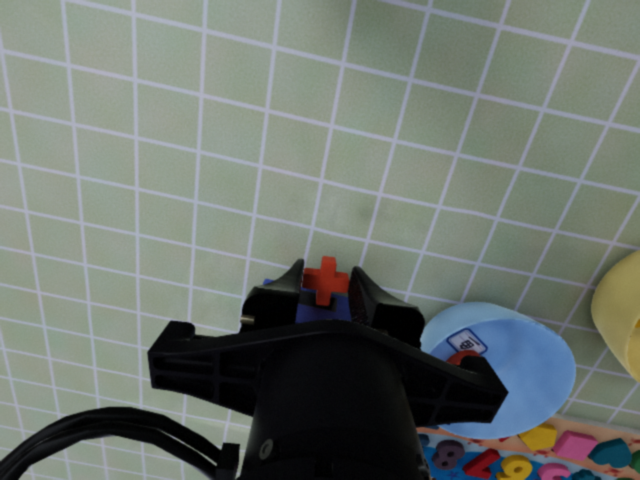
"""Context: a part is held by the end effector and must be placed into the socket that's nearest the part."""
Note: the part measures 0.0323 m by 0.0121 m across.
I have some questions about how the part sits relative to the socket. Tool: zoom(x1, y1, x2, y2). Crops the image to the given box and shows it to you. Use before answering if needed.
zoom(260, 230, 370, 340)
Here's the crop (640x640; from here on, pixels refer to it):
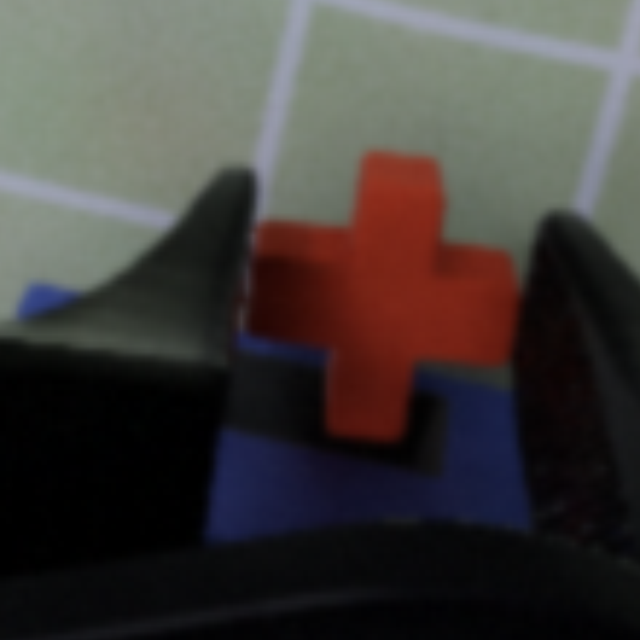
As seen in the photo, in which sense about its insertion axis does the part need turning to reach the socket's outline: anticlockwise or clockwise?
clockwise
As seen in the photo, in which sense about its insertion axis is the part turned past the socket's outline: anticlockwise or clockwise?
anticlockwise
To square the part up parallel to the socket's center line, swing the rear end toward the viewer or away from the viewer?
Toward
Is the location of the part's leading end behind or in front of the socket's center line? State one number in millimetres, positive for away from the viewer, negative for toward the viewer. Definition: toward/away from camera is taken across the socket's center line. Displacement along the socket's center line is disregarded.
-3.7
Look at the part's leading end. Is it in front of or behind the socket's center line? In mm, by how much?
In front, 3.7 mm
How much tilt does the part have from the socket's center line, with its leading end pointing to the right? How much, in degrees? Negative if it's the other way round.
+7
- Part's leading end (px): (362, 417)
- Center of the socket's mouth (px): (308, 405)
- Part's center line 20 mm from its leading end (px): (387, 270)
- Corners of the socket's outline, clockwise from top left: (191, 340), (438, 396), (431, 473), (172, 414)
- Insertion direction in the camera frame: [-0.20, 0.79, 0.58]
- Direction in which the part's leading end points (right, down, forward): [-0.15, 0.95, 0.28]
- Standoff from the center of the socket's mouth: 4.7 mm
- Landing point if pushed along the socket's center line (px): (354, 442)
